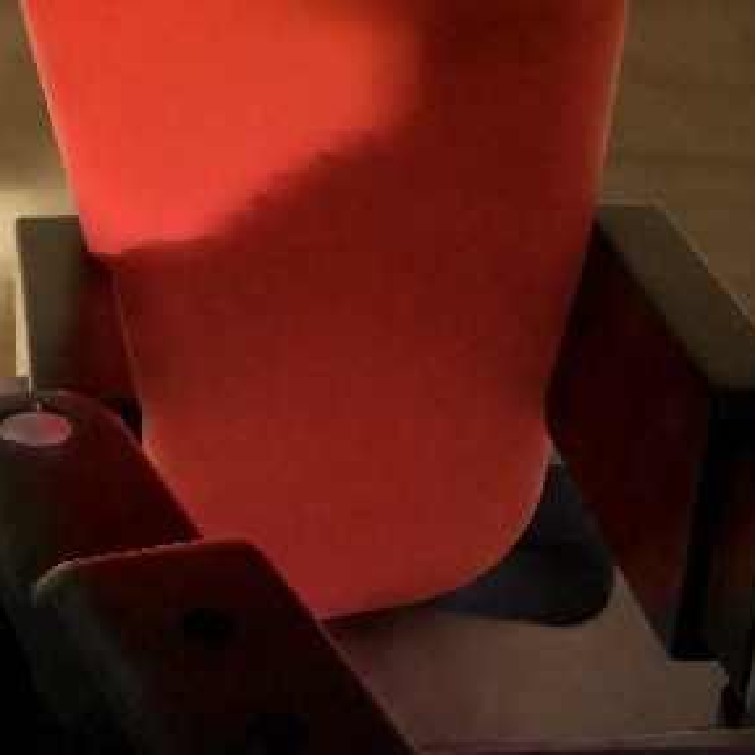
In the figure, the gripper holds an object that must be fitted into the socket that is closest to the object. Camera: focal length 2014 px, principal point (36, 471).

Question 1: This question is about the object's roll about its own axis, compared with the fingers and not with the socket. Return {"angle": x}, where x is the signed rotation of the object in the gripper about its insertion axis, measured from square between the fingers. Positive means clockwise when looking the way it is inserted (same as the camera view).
{"angle": -5}

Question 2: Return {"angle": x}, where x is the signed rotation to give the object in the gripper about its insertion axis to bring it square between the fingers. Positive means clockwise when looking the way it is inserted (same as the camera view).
{"angle": 5}

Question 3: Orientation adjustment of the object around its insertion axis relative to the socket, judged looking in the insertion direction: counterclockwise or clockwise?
clockwise

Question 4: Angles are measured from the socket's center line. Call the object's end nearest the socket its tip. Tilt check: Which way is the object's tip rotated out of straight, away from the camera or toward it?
The tip is rotated 3° away from the camera.

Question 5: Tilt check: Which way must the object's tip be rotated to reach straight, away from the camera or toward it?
The tip must be rotated 3° toward the camera.

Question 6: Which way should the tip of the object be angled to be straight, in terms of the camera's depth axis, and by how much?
Toward the camera, 3°

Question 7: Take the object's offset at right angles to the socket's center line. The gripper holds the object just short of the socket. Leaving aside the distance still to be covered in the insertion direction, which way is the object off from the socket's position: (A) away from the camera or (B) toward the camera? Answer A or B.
B

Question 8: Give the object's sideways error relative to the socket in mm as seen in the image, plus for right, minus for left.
-7.7 mm

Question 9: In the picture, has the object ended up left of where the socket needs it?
Yes
